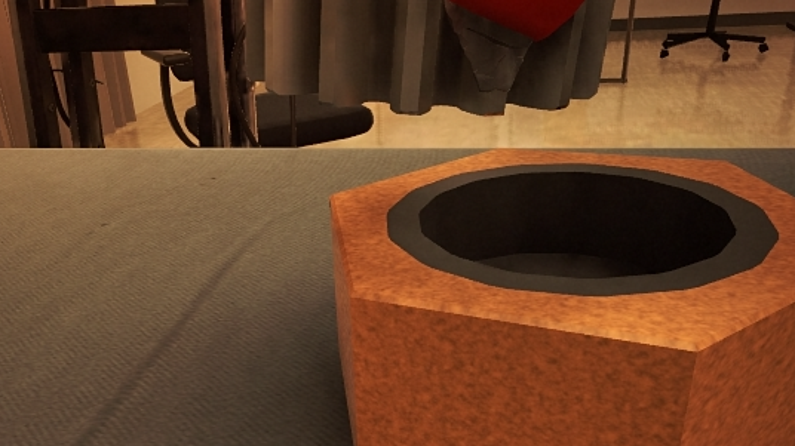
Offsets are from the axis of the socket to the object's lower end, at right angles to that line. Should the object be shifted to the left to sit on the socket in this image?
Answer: No
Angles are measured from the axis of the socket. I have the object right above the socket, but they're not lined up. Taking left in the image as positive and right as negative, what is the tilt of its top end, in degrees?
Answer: -5°
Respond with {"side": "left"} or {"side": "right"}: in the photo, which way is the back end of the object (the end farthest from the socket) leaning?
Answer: {"side": "right"}
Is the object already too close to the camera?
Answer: Yes
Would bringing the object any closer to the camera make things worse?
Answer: Yes
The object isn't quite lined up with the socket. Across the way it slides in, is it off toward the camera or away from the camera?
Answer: toward
